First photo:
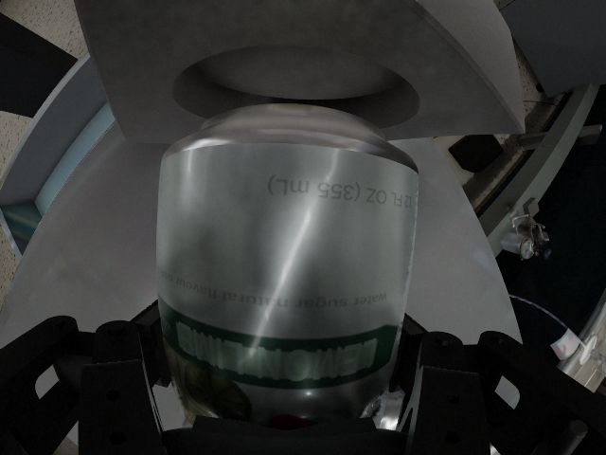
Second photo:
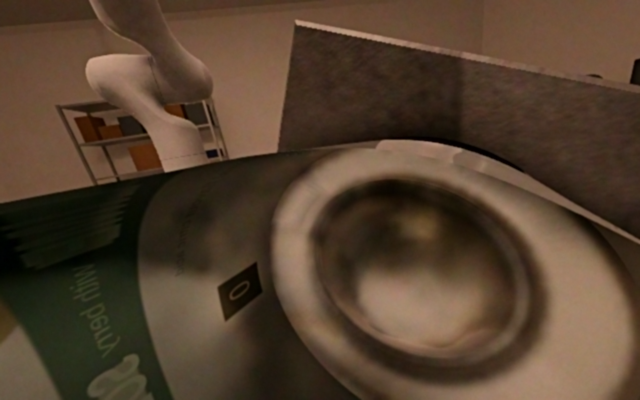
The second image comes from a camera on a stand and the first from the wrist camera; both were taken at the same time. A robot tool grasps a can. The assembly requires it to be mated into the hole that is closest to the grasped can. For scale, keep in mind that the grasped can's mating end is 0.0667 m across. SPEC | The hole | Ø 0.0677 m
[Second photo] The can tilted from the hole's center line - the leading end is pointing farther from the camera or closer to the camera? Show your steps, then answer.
If it were straight, the can would be seen about 40° from end-on
It's seen about 35° from end-on
Its rear end leans 40 - 35 = 5° closer to the camera, so its leading end points farther from the camera
Final answer: Farther
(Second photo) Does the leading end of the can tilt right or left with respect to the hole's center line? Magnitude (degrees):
Right, 2 deg
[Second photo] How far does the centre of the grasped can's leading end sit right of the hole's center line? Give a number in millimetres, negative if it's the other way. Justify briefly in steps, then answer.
Leading end at (394, 274), hole at (402, 257)
Gap along the axis ≈ 9.0 mm
Pushed straight in, it lands at (401, 256)
Its miss has a component of 1.4 px left
Scale that way ≈ 3.8 px/mm
Offset = 1.4 / 3.8 = 0.4 mm
Final answer: -0.4
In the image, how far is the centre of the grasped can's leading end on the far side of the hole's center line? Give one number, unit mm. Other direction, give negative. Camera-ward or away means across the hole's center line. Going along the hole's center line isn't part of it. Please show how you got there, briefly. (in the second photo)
The second photo: leading end at (394, 274), hole at (402, 257)
The first photo: leading end at (292, 136), hole at (294, 106)
Let g be the gap along the axis, d the offset away from the second photo's camera, and s the offset to the right in the second photo
s ≈ -0.4 mm
In the second photo it looks 4.7 mm out along the axis: 0.58 g + 0.82 d = 4.7
In the first photo it looks 8.3 mm out along the axis: 0.95 g + 0.29 d + 0.11 s = 8.3
Solving: g = 9.0 mm, d = -0.6 mm
Final answer: -0.6
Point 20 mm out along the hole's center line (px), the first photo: (290, 176)
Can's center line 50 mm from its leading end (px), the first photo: (282, 316)
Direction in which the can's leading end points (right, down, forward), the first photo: [0.06, -1.00, -0.05]
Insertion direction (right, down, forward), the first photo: [0.06, -0.99, -0.13]
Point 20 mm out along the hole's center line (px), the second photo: (384, 309)
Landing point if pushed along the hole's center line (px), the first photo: (294, 105)
